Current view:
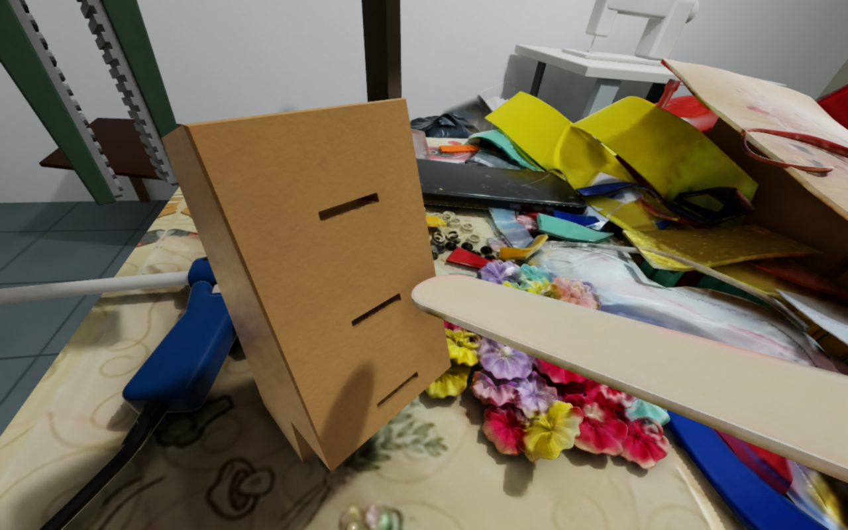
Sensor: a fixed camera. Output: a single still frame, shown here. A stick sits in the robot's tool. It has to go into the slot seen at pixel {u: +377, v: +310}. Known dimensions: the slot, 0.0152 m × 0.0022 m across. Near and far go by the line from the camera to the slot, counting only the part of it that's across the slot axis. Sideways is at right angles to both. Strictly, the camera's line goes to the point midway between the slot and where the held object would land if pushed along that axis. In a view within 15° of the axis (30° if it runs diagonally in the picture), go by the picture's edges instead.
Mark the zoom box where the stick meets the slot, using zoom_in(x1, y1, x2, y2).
zoom_in(230, 120, 590, 480)
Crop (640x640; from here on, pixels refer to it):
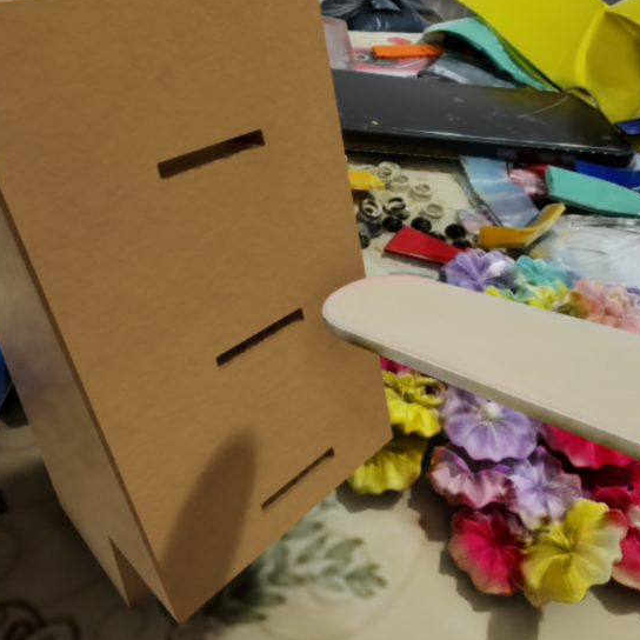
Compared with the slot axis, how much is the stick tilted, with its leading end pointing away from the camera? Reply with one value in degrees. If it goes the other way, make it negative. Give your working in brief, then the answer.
If it were straight, the stick would be seen about 46° from end-on
It's seen about 46° from end-on
Its rear end leans 46 - 46 = 0°
So: 0
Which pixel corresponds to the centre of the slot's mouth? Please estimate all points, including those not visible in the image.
(262, 337)
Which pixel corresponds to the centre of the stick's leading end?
(341, 292)
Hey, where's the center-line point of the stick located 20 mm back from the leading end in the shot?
(475, 335)
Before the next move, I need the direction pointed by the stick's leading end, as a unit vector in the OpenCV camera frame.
[-0.69, -0.18, 0.70]
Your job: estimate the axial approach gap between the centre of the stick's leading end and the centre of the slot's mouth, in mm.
12.0
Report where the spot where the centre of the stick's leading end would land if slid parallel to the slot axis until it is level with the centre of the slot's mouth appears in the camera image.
(283, 273)
